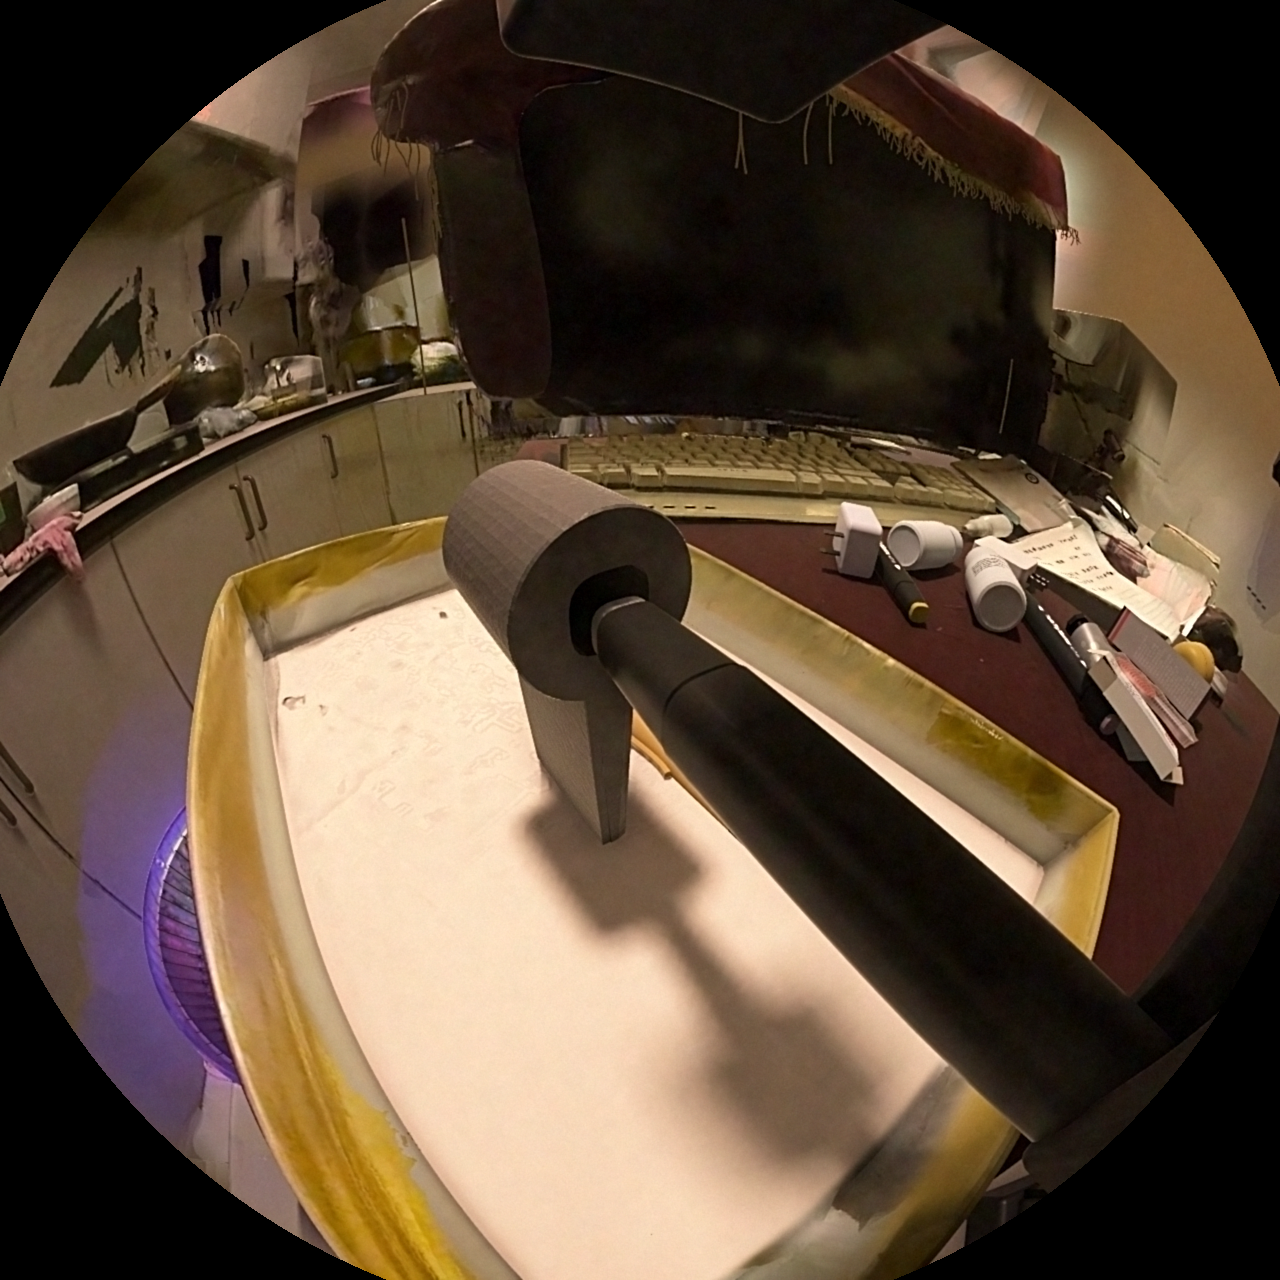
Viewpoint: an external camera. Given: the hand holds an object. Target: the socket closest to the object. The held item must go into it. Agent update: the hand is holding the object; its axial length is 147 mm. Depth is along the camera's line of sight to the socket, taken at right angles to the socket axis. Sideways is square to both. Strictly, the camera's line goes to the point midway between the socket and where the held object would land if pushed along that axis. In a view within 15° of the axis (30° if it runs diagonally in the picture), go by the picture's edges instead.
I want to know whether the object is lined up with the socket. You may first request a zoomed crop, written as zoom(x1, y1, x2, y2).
zoom(480, 460, 910, 890)
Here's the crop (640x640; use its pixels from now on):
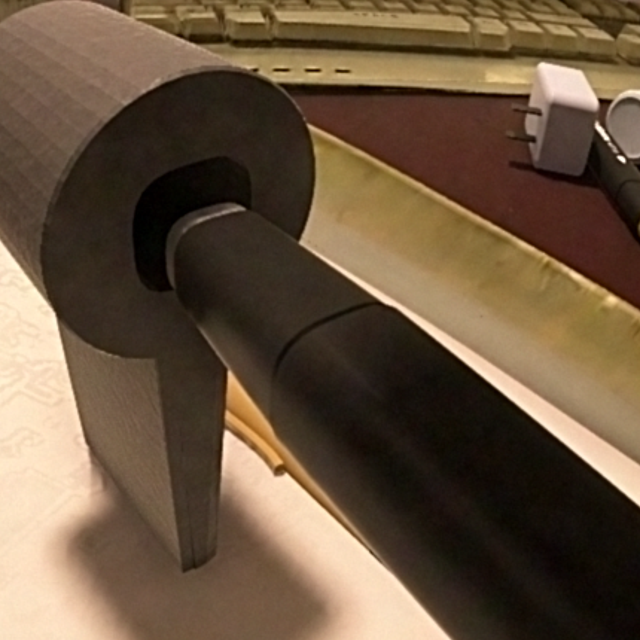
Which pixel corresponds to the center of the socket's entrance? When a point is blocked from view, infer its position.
(194, 225)
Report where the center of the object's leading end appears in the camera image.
(206, 245)
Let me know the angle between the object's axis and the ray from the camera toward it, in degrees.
41°
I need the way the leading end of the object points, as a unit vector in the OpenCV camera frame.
[-0.51, -0.49, 0.71]
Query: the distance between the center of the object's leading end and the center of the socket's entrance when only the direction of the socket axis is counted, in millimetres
2.3 mm
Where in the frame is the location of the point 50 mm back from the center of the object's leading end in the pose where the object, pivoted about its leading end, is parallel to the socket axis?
(558, 532)
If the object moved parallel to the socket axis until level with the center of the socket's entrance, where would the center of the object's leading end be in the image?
(195, 237)
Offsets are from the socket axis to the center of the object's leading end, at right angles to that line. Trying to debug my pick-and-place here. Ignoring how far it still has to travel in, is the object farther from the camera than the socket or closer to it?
Farther
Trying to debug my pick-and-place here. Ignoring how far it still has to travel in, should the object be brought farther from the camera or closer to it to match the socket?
Closer
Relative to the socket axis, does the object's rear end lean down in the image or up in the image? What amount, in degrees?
Down, 3°
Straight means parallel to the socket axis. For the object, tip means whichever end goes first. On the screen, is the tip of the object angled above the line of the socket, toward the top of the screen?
Yes
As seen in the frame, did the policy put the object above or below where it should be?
Below
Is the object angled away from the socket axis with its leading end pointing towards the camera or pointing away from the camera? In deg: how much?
Away, 5°
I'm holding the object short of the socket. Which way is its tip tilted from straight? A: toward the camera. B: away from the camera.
B
